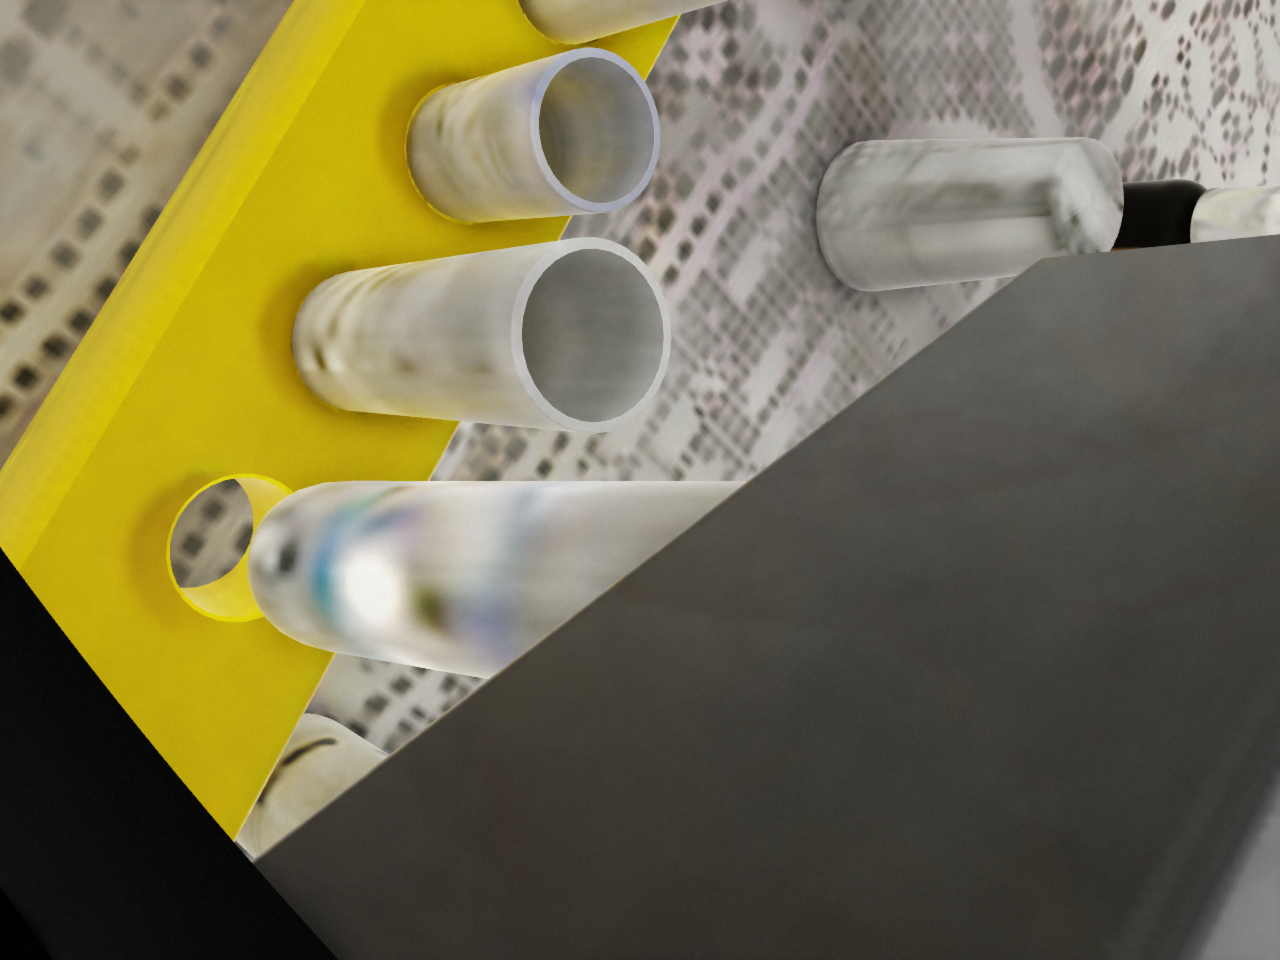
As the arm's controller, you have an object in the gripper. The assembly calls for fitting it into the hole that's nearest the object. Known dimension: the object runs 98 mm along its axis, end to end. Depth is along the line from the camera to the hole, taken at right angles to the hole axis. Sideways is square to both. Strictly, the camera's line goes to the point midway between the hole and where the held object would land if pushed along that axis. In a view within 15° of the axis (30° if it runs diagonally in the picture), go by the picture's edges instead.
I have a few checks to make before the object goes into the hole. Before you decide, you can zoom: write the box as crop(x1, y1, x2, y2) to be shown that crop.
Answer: crop(30, 190, 760, 920)
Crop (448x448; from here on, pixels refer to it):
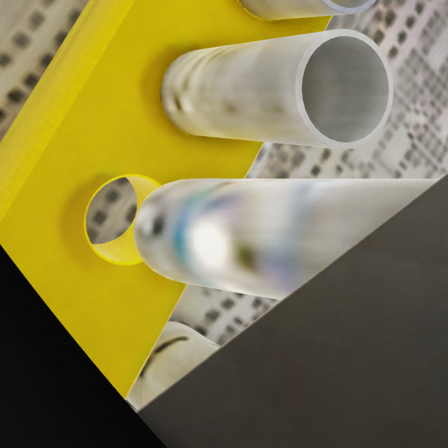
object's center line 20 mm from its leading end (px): (247, 235)
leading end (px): (165, 228)

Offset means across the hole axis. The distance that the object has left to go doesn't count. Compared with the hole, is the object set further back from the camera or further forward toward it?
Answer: Further forward
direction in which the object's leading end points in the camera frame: [-0.75, -0.01, 0.66]
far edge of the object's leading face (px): (197, 243)

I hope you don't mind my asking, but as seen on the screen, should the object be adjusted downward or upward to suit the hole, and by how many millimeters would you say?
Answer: Downward, 1.0 mm

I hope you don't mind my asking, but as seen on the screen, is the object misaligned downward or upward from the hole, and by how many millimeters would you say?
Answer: Upward, 1.0 mm

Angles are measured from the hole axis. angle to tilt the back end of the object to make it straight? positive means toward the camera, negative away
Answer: +7°

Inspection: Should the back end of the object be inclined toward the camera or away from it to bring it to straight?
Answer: The back end should be inclined 7° toward the camera.
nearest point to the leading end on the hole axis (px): (183, 242)

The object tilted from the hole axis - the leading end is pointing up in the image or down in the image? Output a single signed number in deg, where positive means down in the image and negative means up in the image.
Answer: 10

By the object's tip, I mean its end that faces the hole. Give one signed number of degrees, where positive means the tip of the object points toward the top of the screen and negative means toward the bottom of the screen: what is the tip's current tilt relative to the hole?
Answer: -10
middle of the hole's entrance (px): (130, 219)
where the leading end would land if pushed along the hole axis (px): (114, 206)
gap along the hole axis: 23.1 mm
